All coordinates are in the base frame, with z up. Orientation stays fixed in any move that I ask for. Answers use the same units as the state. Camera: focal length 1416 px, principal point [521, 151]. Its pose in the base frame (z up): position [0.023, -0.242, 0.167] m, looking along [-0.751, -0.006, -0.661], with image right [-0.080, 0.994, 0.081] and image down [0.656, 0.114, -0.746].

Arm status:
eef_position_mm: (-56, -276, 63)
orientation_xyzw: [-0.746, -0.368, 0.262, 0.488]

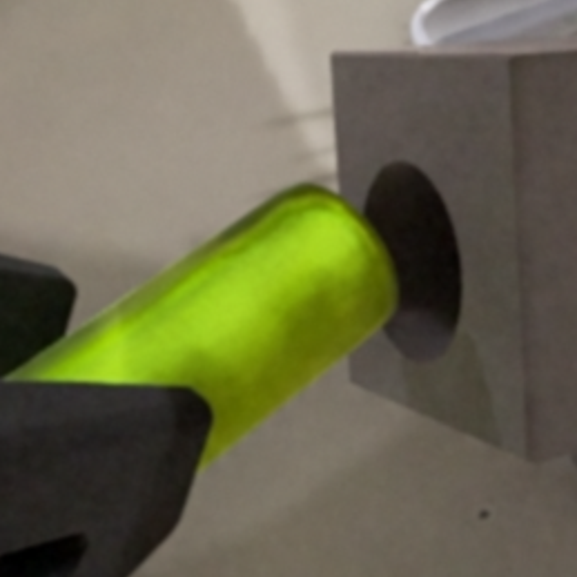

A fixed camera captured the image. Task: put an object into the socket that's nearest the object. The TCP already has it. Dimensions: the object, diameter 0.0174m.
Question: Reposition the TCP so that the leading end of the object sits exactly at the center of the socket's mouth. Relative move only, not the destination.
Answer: (-3, 6, -4)
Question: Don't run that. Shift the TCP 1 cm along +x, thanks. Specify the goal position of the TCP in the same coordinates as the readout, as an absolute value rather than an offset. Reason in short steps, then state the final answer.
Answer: Now at (-56, -276, 63)
Move by (10, 0, 0)
x: -56 + 10 = -46
y: -276 + 0 = -276
z: 63 + 0 = 63
Answer: (-46, -276, 63)
